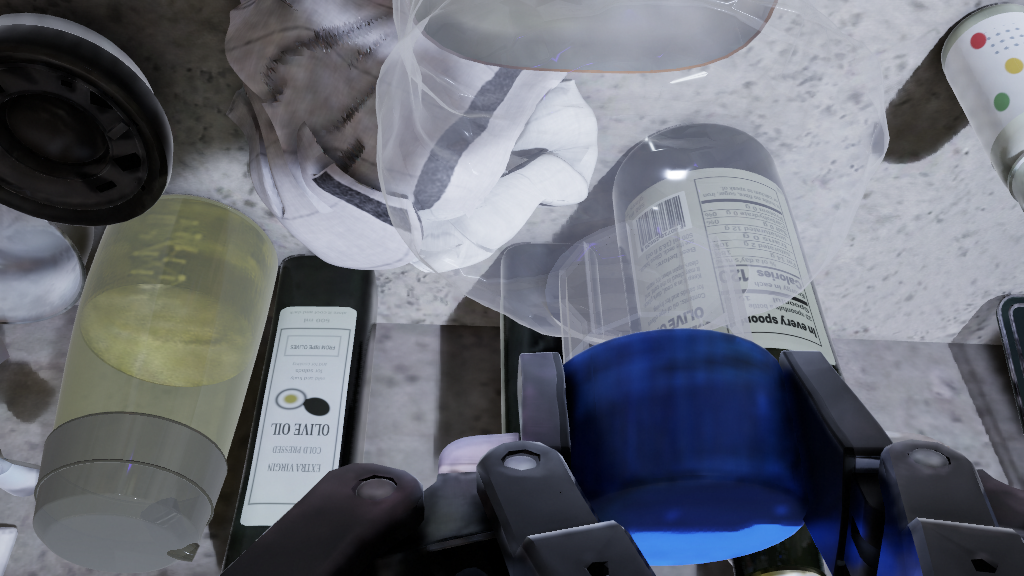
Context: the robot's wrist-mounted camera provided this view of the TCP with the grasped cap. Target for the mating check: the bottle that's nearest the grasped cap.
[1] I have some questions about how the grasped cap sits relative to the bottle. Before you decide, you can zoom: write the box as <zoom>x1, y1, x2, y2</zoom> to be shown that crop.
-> <zoom>390, 126, 840, 576</zoom>
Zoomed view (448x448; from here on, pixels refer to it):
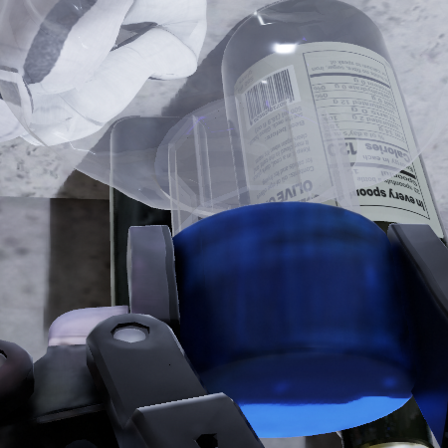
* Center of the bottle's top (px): x=267, y=243
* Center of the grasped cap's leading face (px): x=272, y=259
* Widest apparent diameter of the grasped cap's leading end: 235 px
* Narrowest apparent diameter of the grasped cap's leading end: 109 px
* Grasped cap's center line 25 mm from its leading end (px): x=287, y=392
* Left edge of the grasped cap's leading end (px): x=157, y=271
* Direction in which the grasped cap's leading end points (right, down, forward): [-0.01, -0.83, 0.56]
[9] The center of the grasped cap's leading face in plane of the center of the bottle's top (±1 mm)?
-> No
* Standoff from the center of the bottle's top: 7.4 mm
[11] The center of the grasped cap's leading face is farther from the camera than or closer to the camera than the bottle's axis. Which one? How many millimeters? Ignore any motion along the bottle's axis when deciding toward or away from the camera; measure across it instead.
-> Closer, 5.4 mm
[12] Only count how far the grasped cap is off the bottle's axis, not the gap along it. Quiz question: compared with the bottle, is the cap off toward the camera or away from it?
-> Toward it
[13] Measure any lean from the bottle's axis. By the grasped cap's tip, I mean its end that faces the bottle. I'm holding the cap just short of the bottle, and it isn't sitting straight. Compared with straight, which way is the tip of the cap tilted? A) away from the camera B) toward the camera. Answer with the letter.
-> B
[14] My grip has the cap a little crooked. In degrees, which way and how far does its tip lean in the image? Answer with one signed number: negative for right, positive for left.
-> -2°
